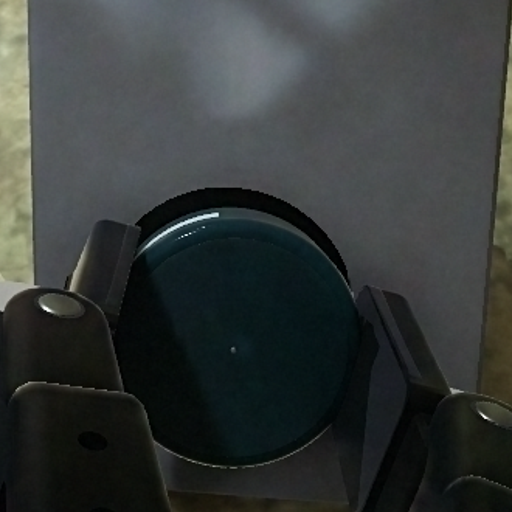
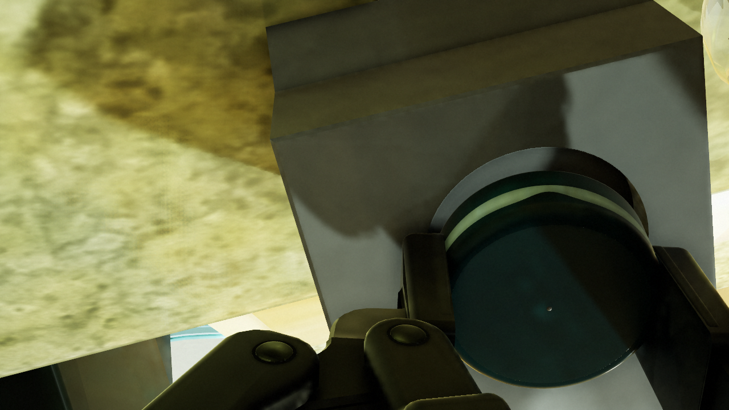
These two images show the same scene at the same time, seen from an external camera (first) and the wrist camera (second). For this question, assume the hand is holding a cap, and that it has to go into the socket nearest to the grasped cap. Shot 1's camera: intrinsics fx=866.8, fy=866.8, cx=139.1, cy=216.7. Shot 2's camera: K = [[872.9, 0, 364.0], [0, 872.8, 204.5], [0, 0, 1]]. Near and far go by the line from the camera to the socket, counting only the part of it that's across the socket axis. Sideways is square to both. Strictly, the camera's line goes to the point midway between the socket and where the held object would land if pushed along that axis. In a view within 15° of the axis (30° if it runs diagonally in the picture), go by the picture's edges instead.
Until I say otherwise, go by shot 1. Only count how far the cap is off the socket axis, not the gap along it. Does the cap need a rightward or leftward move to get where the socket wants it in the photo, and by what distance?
Leftward, 0.7 mm
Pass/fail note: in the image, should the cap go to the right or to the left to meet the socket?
To the left
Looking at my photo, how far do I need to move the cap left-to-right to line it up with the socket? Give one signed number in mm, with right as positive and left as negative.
-0.7 mm
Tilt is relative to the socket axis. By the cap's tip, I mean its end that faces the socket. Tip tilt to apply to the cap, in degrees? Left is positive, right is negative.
-6°
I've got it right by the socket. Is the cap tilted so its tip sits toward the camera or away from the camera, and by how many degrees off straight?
Tip away from the camera, 3°
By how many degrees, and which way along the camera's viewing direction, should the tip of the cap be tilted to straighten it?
3° toward the camera
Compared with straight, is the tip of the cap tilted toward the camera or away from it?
The tip is tilted 3° away from the camera.
